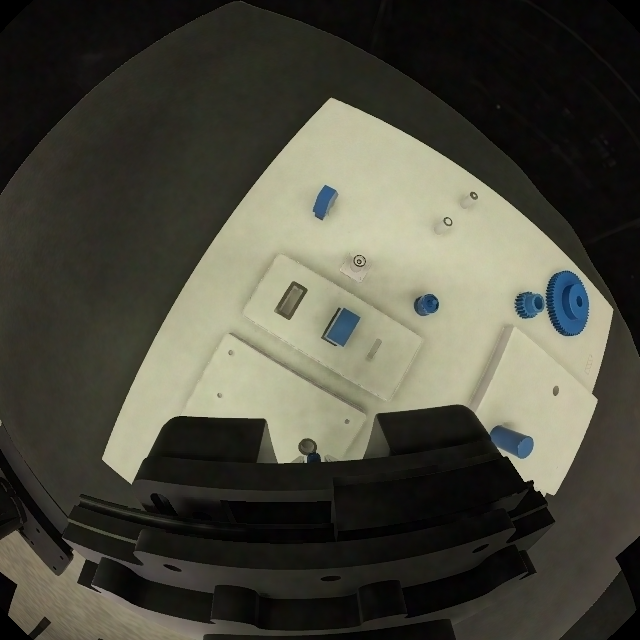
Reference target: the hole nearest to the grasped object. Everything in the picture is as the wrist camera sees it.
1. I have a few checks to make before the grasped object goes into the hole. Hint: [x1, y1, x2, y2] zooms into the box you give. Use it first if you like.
[250, 410, 350, 510]
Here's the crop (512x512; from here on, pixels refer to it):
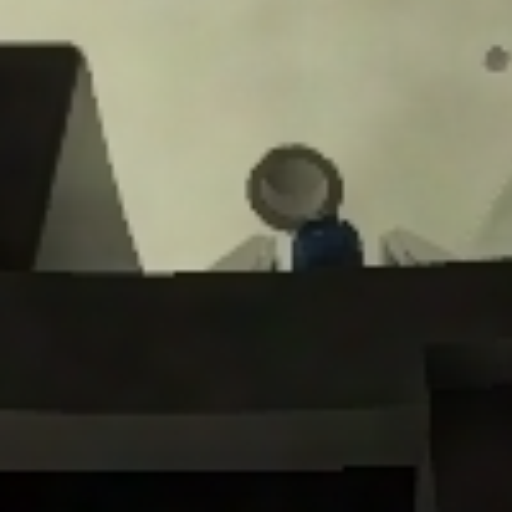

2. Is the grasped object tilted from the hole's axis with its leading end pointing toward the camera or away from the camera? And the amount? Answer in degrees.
Hard to tell from this view: somewhere between 29° toward and 1° away. A closer look or another angle would help.

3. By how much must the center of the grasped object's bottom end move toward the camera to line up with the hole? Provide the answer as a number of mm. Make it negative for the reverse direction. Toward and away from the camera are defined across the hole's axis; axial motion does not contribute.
-0.6

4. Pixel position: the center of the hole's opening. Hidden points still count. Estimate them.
[295, 190]

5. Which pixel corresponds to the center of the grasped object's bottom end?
[326, 244]

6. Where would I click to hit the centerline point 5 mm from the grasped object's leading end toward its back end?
[328, 263]

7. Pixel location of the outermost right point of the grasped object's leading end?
[362, 242]

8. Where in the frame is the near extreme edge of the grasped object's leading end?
[325, 213]

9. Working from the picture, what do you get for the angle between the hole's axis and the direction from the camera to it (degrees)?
19

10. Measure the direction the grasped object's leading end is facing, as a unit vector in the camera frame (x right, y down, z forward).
[-0.05, 0.00, 1.00]

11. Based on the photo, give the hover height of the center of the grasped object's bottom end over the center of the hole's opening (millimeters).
22.0

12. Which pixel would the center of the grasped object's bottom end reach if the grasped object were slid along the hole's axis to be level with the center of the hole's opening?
[321, 185]

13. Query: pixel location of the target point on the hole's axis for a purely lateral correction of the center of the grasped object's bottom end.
[297, 250]
